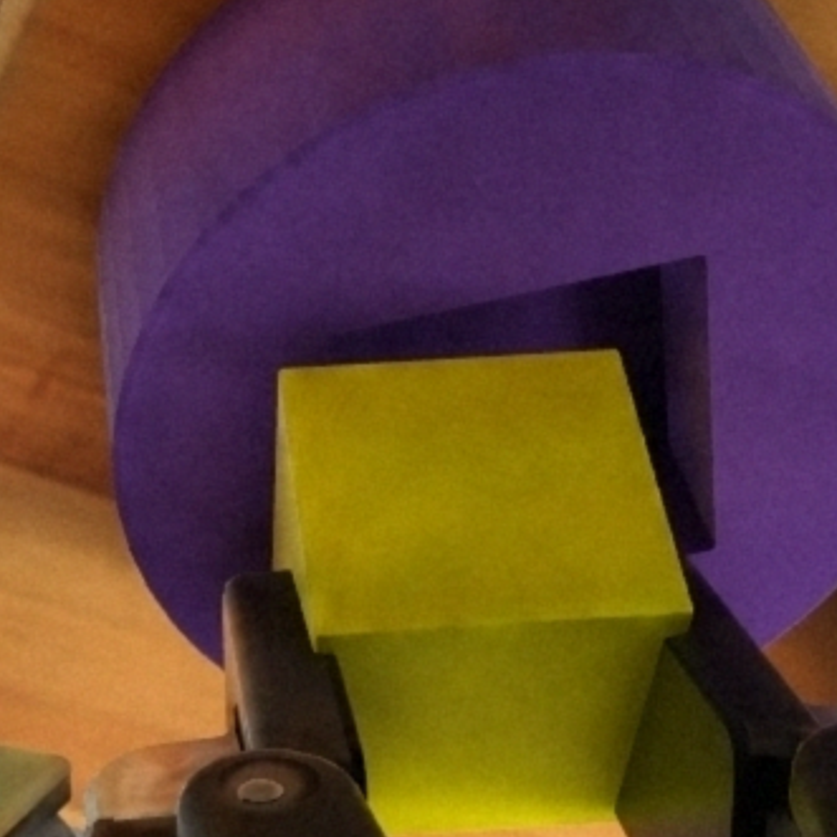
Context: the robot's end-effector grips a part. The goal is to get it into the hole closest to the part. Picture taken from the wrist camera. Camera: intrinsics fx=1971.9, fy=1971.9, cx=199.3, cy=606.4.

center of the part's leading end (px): x=434, y=476
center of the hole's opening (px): x=531, y=448
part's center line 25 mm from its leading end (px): x=478, y=702
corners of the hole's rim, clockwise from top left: x=326, y=335, x=706, y=253, x=715, y=550, x=379, y=618
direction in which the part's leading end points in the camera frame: [-0.07, -0.78, 0.62]
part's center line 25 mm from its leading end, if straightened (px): x=488, y=663
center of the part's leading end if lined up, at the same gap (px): x=539, y=471
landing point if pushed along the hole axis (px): x=428, y=453
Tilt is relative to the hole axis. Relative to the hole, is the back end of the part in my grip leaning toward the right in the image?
No
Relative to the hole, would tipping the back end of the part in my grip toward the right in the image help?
Yes
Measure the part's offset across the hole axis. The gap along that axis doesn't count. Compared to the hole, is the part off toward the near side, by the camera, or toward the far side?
Toward the near side, 3.2 mm.
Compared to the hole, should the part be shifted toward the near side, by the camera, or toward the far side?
Toward the far side, 3.2 mm.
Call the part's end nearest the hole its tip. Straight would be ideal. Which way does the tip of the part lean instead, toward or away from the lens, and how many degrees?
Toward the lens, 10°
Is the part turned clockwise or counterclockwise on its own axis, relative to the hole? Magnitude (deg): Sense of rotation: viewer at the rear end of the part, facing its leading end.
clockwise, 10°
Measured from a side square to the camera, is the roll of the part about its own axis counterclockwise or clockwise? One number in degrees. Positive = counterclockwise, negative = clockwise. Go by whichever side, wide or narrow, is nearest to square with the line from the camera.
-12
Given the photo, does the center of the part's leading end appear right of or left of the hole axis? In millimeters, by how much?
left, 9.1 mm
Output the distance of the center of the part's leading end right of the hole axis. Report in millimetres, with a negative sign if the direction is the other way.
-9.1
